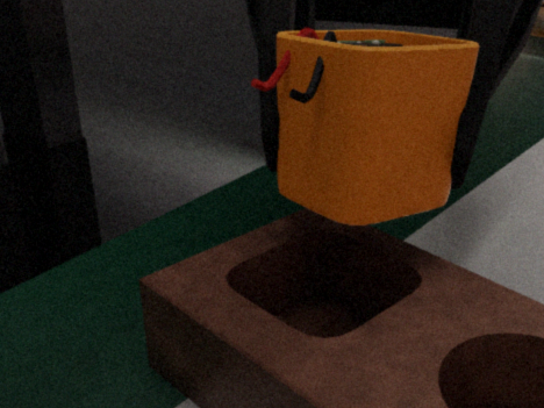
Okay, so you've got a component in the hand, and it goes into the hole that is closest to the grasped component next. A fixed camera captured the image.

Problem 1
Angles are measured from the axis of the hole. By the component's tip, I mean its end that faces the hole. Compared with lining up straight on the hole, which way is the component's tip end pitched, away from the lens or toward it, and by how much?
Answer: Toward the lens, 7.0°
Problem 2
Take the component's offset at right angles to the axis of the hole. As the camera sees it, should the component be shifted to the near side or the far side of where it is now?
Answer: the near side
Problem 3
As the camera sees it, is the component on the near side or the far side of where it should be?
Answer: the far side
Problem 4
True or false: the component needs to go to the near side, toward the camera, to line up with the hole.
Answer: True
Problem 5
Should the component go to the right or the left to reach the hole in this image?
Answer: The left
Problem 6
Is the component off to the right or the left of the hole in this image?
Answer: The right
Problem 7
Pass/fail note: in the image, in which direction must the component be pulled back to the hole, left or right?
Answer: Left
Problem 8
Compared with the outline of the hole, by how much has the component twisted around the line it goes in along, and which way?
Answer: Clockwise, 9.2°.
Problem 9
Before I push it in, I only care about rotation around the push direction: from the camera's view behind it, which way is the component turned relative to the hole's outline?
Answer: Clockwise
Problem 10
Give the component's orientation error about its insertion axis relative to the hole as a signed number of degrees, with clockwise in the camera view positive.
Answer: 9.2°
